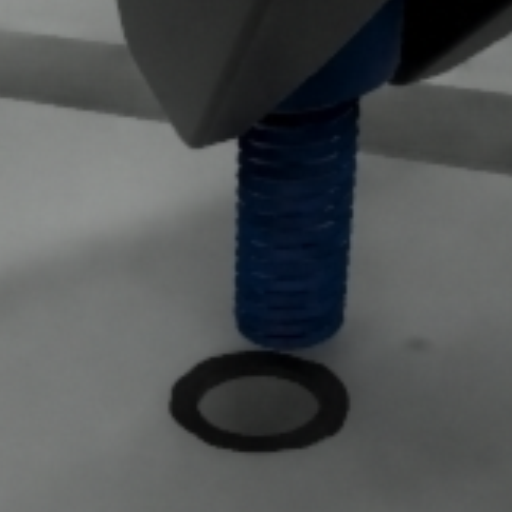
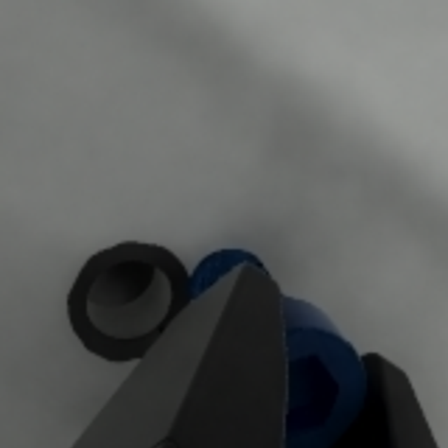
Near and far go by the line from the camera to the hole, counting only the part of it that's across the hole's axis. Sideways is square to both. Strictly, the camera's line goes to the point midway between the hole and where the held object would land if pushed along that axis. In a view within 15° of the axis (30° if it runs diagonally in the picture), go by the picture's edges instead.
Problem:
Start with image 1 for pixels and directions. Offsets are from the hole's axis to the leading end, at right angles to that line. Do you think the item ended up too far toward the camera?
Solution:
No
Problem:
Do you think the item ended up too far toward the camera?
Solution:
No
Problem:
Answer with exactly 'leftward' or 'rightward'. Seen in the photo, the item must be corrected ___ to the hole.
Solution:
leftward
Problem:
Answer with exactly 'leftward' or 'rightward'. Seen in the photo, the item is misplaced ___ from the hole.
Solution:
rightward
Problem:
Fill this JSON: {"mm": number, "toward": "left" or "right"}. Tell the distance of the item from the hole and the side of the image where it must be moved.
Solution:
{"mm": 2.0, "toward": "left"}
